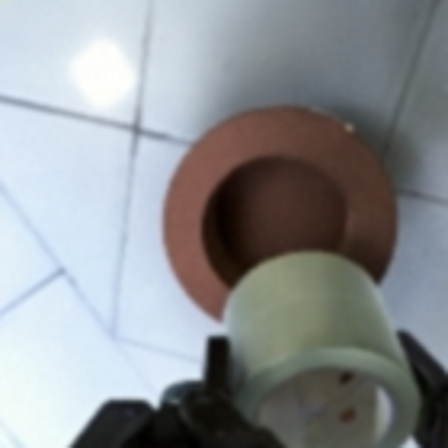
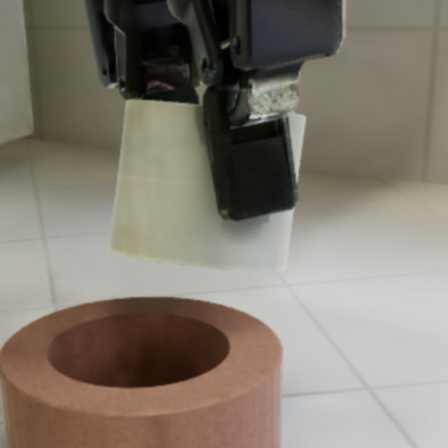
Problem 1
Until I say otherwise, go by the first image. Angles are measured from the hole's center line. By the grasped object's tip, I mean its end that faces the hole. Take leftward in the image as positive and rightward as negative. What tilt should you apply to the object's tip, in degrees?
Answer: -12°
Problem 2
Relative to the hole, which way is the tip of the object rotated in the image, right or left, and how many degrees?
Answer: Left, 12 degrees
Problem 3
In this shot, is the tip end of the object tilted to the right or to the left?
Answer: It's tilted to the left.
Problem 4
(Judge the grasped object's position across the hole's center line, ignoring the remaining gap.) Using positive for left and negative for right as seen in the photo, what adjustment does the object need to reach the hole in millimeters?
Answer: +15.0 mm
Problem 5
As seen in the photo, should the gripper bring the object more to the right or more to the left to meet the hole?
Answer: It should bring it more to the left.
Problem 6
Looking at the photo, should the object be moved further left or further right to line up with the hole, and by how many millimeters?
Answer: Further left, 15.0 mm
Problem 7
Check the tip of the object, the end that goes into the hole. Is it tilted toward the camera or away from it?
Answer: Toward the camera
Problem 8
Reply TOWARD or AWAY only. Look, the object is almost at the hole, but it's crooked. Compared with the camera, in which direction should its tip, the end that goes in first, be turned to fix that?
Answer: AWAY
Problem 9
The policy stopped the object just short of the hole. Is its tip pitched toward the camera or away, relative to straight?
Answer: Its tip is pitched toward the camera.
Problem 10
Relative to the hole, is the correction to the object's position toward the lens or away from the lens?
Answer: Toward the lens
